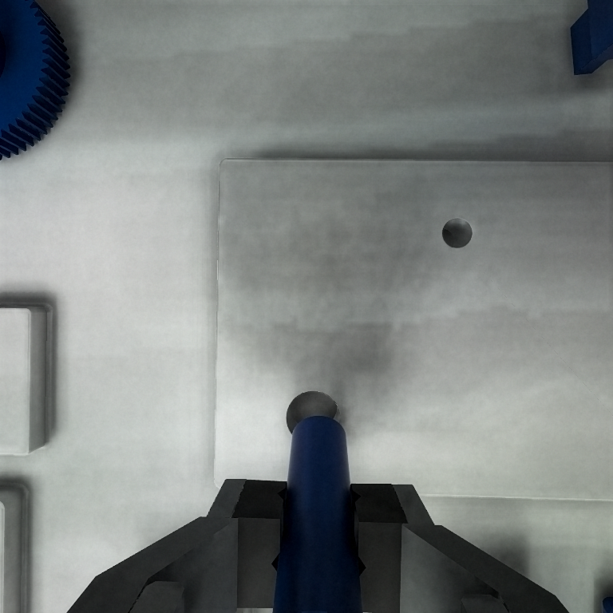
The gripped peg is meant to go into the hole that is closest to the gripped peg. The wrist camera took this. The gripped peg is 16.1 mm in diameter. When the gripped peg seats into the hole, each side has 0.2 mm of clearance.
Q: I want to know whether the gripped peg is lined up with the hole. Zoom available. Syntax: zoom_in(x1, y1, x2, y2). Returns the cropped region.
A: zoom_in(180, 320, 470, 610)
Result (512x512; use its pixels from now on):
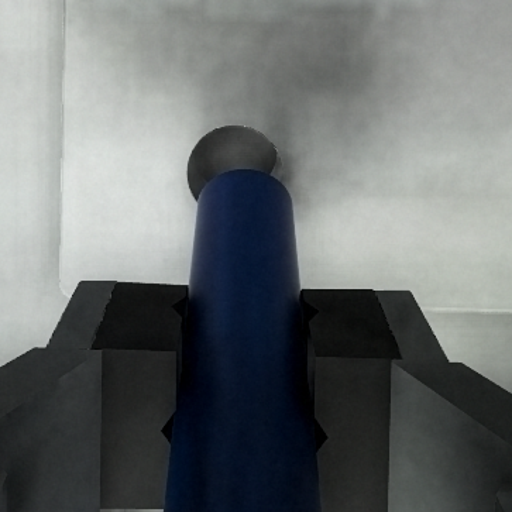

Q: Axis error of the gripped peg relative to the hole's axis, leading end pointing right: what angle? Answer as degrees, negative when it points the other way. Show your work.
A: Leading end at [244, 206]
30 mm back along its center line: [243, 377]
If it were straight, that would be at [248, 300]
The difference has a component of 4.9 px left
At about 8.2 px/mm, that's 4.9 / 8.2 = 0.6 mm
Its back end leans asin(0.6 / 30) = 1° that way, so its leading end points right
=> 1

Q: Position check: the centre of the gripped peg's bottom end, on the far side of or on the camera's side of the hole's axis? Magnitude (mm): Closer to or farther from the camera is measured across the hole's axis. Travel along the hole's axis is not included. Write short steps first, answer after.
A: Leading end at [244, 206], hole at [234, 173]
Gap along the axis ≈ 4.8 mm
Pushed straight in, it lands at [244, 195]
Its miss has a component of 22.8 px away from the camera
Scale that way ≈ 5.63 px/mm
Offset = 22.8 / 5.63 = 4.0 mm
=> 4.0 mm to the far side

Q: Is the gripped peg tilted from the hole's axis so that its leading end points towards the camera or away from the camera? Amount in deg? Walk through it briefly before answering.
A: If it were straight, the gripped peg would be seen about 21° from end-on
It's seen about 41° from end-on
Its back end leans 41 - 21 = 20° away from the camera, so its leading end points towards the camera
=> 20° towards

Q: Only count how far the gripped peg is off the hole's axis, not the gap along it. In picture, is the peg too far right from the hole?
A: Yes

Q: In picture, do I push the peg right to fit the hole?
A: No

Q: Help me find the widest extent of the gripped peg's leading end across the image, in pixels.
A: 95

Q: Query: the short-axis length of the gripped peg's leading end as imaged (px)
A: 76

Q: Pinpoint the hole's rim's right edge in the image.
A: [282, 172]

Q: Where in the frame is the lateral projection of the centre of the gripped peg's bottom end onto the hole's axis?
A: [234, 182]
